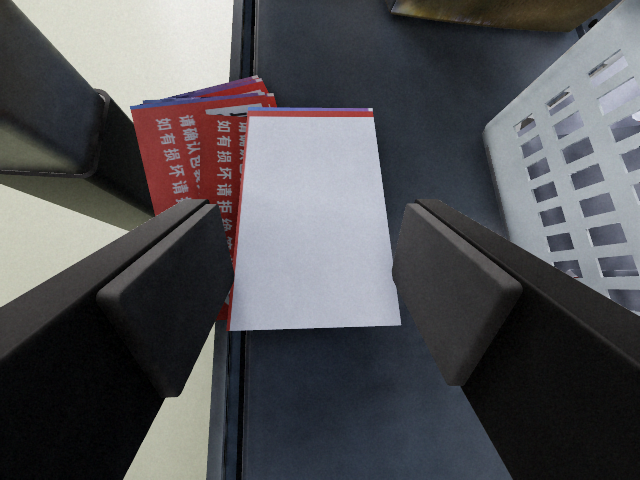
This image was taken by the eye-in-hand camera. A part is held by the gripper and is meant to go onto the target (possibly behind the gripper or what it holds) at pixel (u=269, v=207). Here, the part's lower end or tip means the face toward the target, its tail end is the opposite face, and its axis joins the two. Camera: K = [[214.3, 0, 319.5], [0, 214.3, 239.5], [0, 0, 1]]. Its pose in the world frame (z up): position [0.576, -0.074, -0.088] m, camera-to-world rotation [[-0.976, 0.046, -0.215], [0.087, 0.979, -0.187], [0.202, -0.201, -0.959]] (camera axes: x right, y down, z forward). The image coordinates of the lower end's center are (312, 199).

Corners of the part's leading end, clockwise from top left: (248, 107), (372, 108), (401, 325), (226, 330)
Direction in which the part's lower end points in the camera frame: [-0.03, 0.31, 0.95]
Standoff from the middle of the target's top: 11.9 mm
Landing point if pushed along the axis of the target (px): (308, 209)

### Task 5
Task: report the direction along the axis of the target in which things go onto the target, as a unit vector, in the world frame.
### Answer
[0.00, 0.00, -1.00]

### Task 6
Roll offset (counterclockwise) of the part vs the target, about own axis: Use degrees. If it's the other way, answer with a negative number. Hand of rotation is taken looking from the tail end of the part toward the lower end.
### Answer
-4.2

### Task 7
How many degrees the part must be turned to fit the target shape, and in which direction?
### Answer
4.2° counterclockwise

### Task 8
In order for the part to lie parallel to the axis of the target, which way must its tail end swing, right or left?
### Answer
Right

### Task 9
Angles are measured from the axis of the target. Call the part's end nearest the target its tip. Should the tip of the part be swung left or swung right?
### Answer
It should be swung left.

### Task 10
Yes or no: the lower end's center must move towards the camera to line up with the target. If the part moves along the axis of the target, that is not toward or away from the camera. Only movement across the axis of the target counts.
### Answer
Yes

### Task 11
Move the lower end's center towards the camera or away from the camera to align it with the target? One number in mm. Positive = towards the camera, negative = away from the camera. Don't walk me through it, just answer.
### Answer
+2.4

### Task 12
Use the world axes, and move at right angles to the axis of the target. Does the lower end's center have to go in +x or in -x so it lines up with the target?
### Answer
+x

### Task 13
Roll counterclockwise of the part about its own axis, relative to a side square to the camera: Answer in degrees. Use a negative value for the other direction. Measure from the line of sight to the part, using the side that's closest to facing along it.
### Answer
+1.0

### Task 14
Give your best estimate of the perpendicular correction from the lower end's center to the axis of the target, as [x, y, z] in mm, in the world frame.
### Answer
[16.2, -1.4, 0.0]

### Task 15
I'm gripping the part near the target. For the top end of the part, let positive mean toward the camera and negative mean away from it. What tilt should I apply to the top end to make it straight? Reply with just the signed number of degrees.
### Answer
4.6

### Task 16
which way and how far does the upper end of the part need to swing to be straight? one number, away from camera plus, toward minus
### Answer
-4.6°
